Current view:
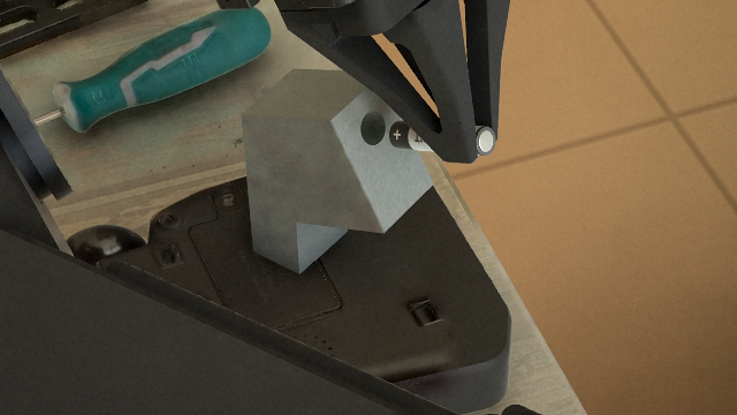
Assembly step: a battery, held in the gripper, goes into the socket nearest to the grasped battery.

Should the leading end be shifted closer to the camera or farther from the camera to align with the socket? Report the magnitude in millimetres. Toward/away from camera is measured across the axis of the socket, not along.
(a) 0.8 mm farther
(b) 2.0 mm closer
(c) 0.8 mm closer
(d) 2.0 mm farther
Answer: b
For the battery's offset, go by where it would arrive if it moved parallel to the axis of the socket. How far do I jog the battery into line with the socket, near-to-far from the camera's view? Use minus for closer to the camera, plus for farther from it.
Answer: -2.0 mm
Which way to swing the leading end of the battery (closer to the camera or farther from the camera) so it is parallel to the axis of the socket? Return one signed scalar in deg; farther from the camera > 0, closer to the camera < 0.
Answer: 1
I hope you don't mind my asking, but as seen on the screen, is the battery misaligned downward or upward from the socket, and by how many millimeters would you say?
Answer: Downward, 1.6 mm
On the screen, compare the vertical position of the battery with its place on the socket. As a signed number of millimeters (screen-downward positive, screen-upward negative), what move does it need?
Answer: -1.6 mm
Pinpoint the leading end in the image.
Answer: (395, 134)
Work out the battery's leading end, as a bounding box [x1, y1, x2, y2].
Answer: [386, 120, 405, 148]
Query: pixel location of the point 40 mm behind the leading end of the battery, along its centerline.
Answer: (477, 140)
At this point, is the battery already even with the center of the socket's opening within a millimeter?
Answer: No
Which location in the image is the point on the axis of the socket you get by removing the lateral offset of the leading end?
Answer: (392, 129)
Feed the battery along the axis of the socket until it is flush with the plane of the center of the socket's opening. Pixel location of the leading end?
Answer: (376, 132)
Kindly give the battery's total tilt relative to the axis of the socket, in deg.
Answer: 1°
